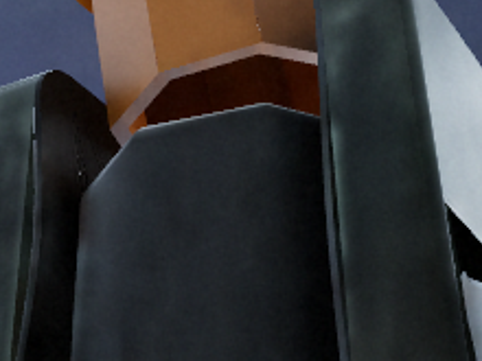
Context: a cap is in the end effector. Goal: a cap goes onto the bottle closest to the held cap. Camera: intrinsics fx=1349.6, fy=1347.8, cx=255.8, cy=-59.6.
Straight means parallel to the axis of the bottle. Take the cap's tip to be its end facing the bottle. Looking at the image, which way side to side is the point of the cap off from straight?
Right
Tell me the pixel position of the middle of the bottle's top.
(241, 119)
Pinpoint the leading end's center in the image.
(250, 184)
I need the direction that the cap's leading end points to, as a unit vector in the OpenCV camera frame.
[-0.04, -0.77, 0.64]
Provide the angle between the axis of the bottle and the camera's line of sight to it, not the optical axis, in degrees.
59
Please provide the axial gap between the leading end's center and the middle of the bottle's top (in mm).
6
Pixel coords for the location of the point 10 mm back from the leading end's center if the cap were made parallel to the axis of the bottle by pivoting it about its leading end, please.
(274, 299)
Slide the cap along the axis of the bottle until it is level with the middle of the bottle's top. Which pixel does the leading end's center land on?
(236, 119)
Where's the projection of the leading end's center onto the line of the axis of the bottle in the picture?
(255, 184)
